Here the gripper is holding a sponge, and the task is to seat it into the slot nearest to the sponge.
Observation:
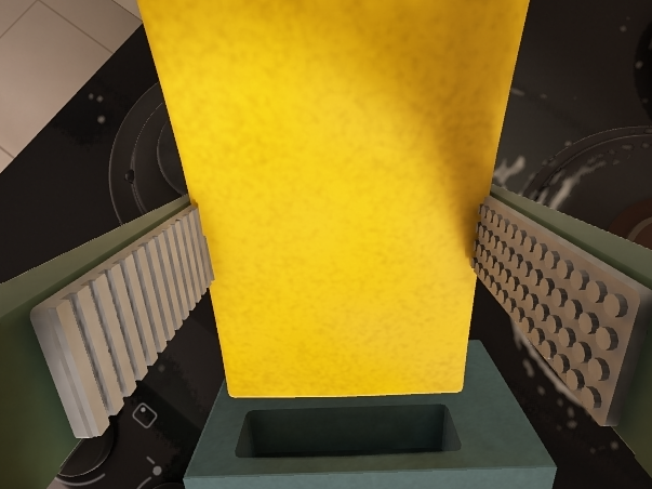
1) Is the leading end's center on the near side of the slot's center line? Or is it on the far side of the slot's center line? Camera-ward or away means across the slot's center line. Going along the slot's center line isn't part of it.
near side
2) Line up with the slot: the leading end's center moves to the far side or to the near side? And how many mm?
far side, 2.0 mm
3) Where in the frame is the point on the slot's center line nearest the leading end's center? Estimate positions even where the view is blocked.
(345, 373)
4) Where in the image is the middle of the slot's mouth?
(347, 429)
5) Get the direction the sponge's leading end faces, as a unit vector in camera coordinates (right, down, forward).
[0.03, 0.88, 0.47]
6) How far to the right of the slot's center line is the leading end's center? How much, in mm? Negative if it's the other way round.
-0.1
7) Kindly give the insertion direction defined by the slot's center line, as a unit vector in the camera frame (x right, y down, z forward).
[0.04, 0.93, 0.38]
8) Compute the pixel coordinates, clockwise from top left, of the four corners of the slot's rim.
(247, 410), (446, 403), (464, 452), (232, 459)
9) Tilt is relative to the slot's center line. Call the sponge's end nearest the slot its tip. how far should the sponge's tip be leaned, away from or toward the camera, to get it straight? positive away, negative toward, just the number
-6.3°
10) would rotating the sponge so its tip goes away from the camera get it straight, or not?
no
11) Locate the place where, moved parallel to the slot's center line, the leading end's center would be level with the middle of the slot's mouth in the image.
(347, 433)
